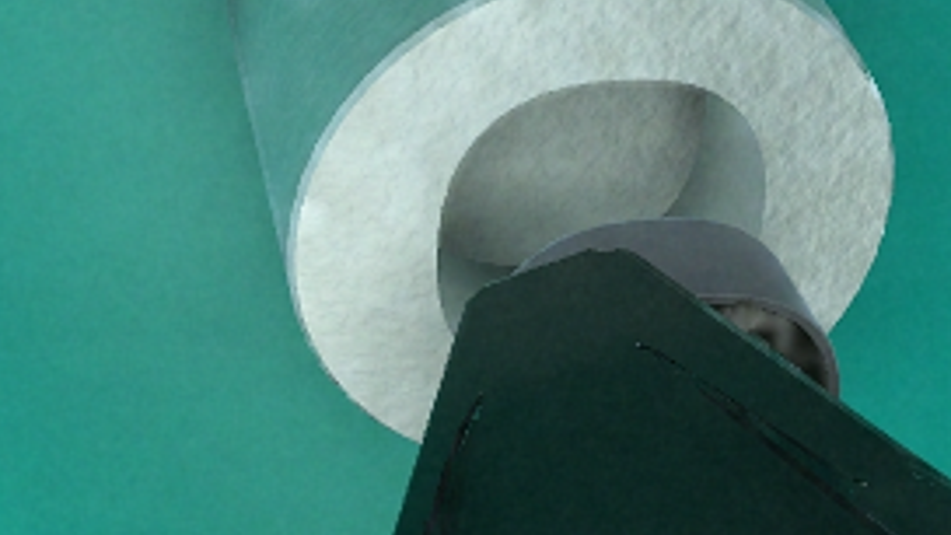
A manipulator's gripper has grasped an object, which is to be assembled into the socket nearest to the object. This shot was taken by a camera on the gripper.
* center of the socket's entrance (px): x=603, y=239
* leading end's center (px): x=630, y=358
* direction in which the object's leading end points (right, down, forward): [-0.28, -0.65, 0.71]
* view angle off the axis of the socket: 40 deg
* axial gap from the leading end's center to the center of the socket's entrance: 11.6 mm
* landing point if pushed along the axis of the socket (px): x=591, y=262
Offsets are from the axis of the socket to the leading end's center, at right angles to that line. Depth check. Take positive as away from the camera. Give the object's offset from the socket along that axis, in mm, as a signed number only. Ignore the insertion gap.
+1.7
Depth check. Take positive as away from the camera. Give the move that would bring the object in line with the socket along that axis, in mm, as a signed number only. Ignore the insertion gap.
-1.7
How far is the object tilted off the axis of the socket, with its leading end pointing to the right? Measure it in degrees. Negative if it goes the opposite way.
+1
